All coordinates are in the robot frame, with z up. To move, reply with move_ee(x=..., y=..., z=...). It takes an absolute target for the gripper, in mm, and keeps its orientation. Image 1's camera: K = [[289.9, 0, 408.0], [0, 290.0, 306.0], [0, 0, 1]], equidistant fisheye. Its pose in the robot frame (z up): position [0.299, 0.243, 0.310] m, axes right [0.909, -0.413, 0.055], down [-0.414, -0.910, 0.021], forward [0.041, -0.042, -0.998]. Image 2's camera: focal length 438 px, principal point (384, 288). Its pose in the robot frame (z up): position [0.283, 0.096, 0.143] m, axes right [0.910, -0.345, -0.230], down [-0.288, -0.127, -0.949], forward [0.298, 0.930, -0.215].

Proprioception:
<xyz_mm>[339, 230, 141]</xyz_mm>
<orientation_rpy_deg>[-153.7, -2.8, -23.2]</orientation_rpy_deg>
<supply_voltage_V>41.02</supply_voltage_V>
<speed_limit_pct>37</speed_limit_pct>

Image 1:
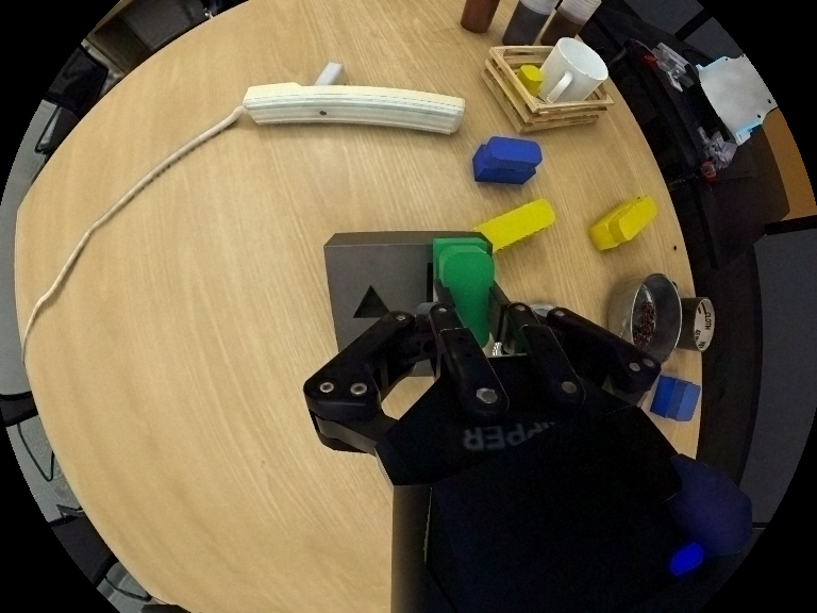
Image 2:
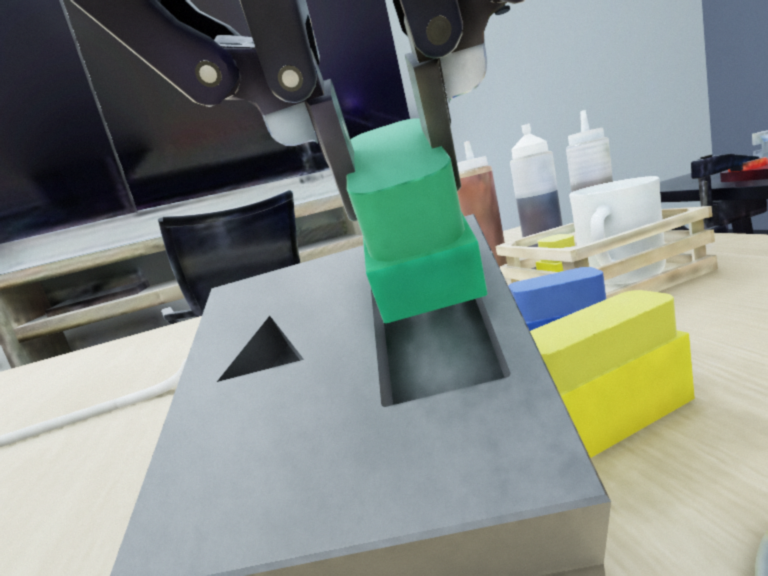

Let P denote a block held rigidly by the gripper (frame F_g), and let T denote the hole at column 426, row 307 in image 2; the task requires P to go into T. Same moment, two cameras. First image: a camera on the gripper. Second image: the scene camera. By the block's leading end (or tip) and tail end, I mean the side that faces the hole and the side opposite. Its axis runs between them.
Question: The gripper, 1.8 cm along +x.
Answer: move_ee(x=357, y=230, z=141)

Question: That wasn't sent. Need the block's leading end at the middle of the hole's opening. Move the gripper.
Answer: move_ee(x=332, y=217, z=127)
